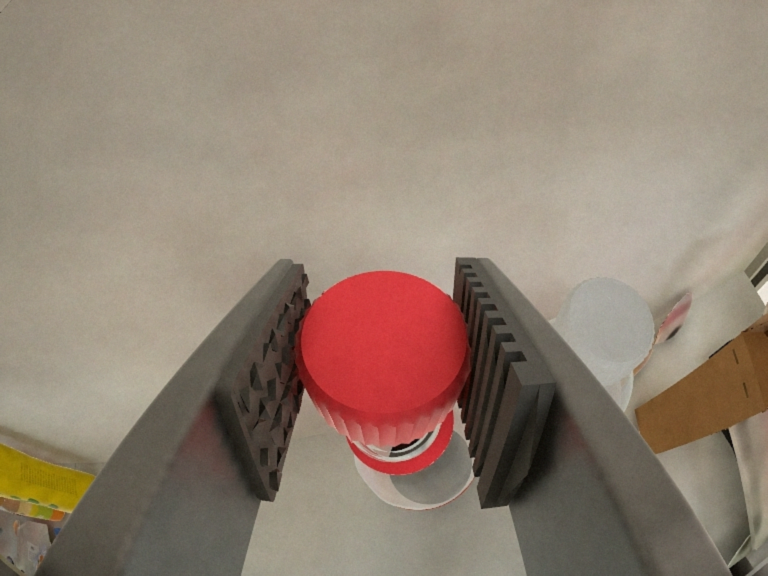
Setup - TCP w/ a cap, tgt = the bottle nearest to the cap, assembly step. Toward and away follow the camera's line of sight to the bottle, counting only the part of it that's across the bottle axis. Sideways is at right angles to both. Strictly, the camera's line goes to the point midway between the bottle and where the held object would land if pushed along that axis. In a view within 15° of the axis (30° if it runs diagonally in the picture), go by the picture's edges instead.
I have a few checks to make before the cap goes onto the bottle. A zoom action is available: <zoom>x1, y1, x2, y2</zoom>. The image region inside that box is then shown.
<zoom>300, 280, 540, 520</zoom>
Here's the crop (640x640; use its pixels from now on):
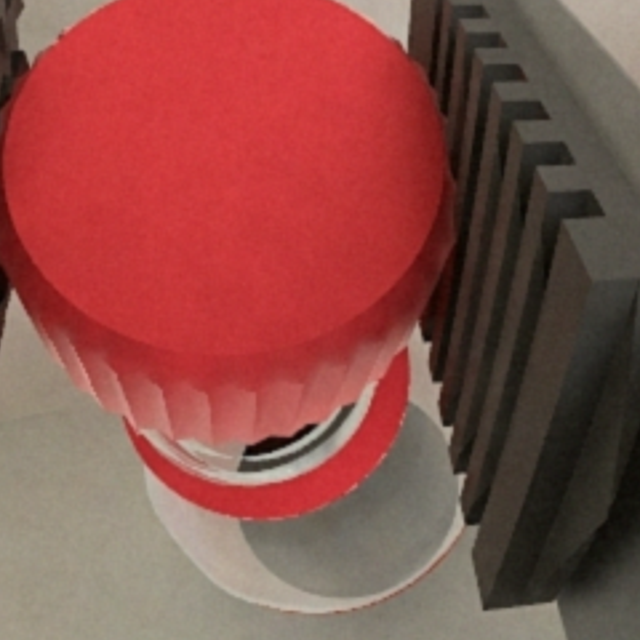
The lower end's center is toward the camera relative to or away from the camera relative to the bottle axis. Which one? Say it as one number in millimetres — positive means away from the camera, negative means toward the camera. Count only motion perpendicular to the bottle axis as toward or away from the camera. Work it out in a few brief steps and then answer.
Lower end at [224, 254], bottle at [238, 342]
Gap along the axis ≈ 19.7 mm
Pushed straight on, it lands at [262, 321]
Its miss has a component of 5.2 px away from the camera
Scale that way ≈ 10.01 px/mm
Offset = 5.2 / 10.01 = 0.5 mm
Answer: 0.5
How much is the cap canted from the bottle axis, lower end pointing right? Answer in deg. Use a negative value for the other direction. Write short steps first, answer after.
Lower end at [224, 254]
10 mm back along its center line: [224, 191]
If it were straight, that would be at [197, 204]
The difference has a component of 29.1 px right
At about 15.09 px/mm, that's 29.1 / 15.09 = 1.9 mm
Its back end leans asin(1.9 / 10) = 11° that way, so its lower end points left
Answer: -11
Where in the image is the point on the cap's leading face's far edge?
[134, 108]
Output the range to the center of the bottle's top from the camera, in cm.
9.0 cm
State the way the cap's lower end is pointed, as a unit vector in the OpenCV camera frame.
[0.01, 0.63, 0.78]
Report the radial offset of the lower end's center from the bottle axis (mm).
3.0 mm
